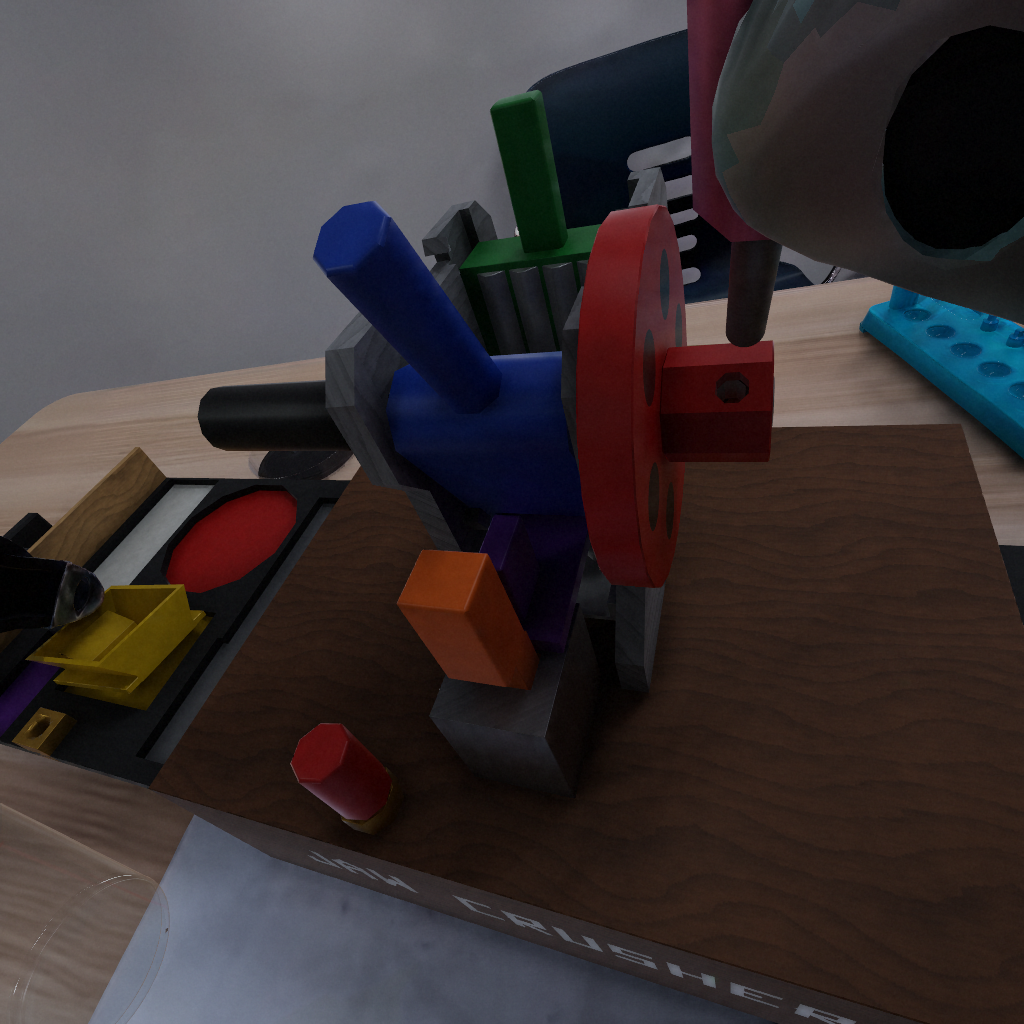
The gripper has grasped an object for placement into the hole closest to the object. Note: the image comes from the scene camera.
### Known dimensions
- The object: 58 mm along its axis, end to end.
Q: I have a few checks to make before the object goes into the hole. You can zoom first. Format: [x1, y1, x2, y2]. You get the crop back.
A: [590, 110, 920, 440]
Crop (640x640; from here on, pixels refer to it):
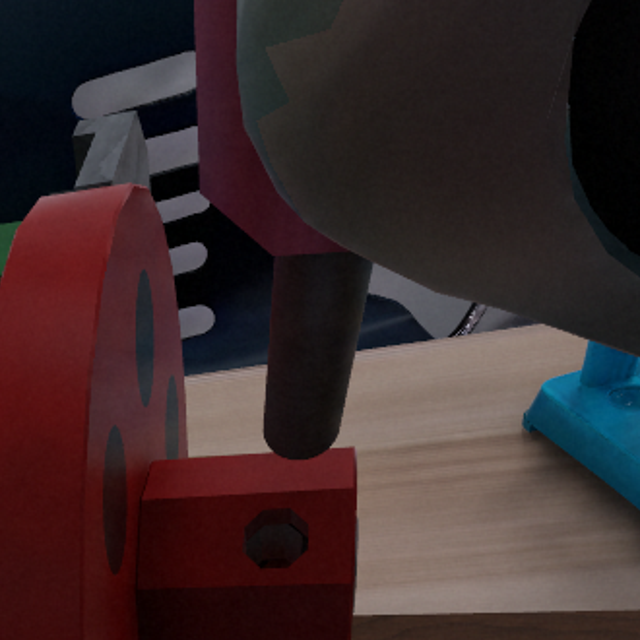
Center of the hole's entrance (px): (275, 538)
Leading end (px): (299, 439)
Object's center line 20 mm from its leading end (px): (322, 272)
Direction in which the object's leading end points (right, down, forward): [0.31, 0.18, 0.94]
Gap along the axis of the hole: 29.3 mm
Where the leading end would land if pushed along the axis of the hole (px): (302, 559)
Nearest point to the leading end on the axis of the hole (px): (263, 413)

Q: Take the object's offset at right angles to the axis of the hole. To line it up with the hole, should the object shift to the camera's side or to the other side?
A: the other side

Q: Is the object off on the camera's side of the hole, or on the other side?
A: the camera's side

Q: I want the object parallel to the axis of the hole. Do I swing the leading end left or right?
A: Right

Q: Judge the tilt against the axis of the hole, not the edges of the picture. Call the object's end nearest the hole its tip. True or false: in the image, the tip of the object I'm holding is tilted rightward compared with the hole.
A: False

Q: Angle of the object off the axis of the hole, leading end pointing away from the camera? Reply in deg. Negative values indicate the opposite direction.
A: -3.6
